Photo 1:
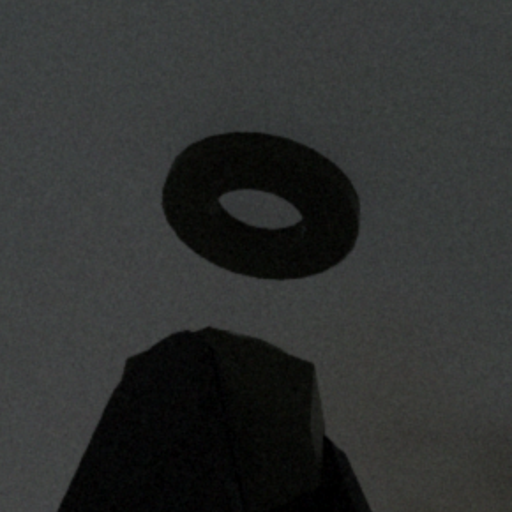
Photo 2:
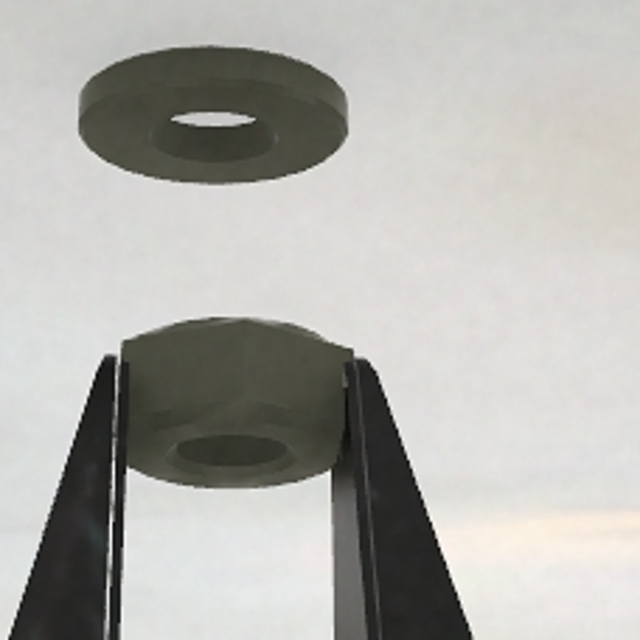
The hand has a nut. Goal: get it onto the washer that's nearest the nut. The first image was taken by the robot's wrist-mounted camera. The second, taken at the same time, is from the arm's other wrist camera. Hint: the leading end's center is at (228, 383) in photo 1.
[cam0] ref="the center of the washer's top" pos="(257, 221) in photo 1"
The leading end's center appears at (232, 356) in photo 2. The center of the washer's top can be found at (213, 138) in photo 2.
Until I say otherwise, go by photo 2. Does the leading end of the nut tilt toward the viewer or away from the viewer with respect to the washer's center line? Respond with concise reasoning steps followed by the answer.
If it were straight, the nut would be seen about 74° from end-on
It's seen about 69° from end-on
Its back end leans 74 - 69 = 5° toward the viewer, so its leading end points away from the viewer
So: away
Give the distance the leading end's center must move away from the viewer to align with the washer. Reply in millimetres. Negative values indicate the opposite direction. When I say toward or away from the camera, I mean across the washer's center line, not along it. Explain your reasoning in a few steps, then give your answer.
Photo 2: leading end at (232, 356), washer at (213, 138)
Photo 1: leading end at (228, 383), washer at (257, 221)
Let g be the gap along the axis, d the offset away from photo 2's camera, and s the offset to the right in photo 2
s ≈ 1.4 mm
In photo 2 it looks 13.6 mm out along the axis: 0.92 g + 0.38 d = 13.6
In photo 1 it looks 0.5 mm across the axis (right is positive): -0.62 d + 0.78 s = 0.5
Solving: g = 14.4 mm, d = 1.0 mm
So: -1.0
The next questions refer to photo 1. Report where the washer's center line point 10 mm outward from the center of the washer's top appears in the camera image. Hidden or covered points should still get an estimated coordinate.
(235, 321)
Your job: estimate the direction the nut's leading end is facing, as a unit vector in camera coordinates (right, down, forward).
[0.14, -0.59, 0.80]
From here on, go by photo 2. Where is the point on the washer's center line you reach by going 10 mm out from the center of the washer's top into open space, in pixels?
(211, 285)
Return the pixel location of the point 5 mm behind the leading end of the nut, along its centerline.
(231, 433)
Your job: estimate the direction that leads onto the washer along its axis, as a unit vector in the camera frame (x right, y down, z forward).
[-0.01, -0.92, 0.38]
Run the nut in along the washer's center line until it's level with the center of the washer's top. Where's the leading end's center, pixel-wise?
(234, 143)
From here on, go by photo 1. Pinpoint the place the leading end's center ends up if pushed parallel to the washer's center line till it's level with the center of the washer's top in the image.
(260, 233)
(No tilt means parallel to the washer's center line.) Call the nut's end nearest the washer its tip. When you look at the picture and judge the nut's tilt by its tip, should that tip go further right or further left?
The tip should go further right.
